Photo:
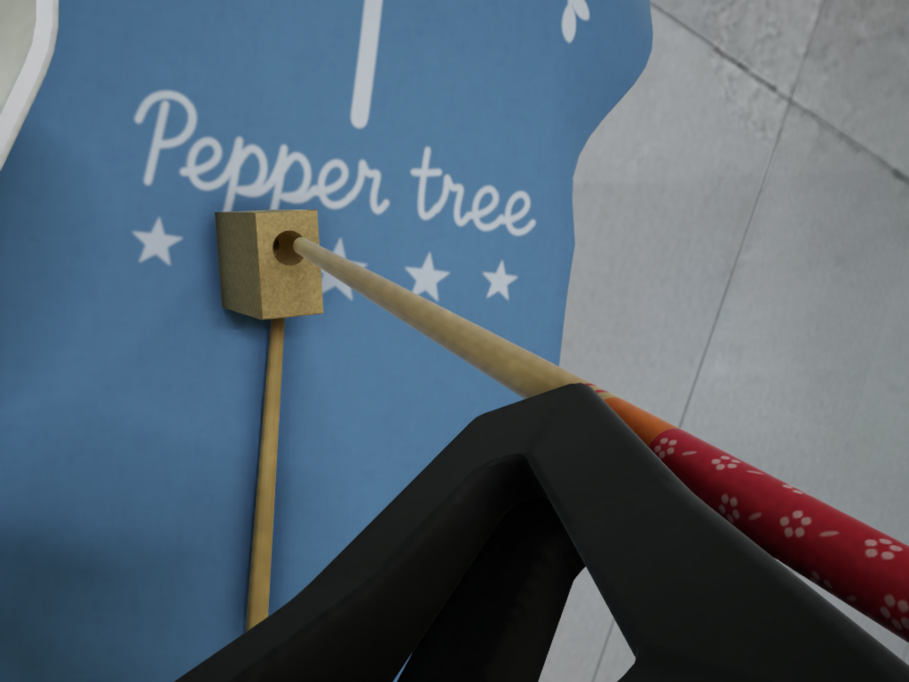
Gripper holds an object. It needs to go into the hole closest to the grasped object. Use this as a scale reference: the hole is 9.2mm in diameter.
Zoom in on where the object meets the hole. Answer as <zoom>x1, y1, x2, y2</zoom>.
<zoom>240, 180, 380, 320</zoom>
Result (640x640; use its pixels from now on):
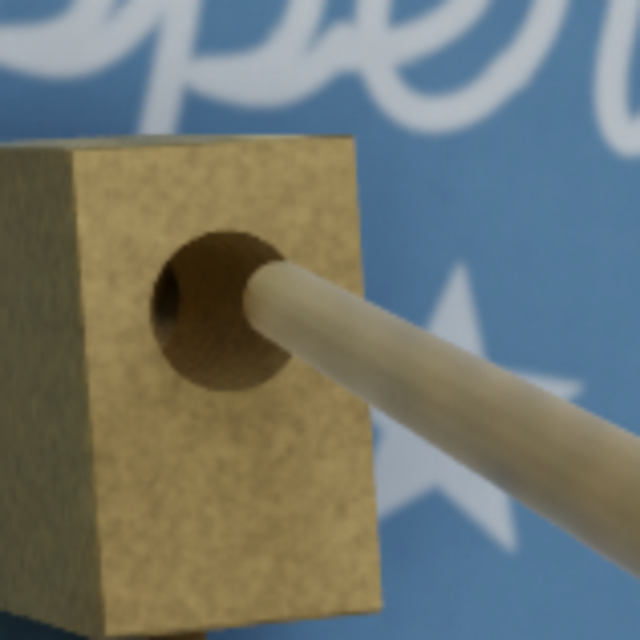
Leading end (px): [278, 299]
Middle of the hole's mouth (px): [228, 311]
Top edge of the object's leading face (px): [282, 260]
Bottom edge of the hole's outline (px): [221, 392]
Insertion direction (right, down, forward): [-0.48, -0.12, 0.87]
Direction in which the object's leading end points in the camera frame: [-0.37, -0.22, 0.90]
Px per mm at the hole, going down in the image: 17.6

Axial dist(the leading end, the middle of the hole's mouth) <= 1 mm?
No
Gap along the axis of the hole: 13.2 mm
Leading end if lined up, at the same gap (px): [308, 319]
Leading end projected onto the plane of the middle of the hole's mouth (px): [199, 291]

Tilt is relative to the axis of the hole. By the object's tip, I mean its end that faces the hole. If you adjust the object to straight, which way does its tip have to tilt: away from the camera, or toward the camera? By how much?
Toward the camera, 6 degrees
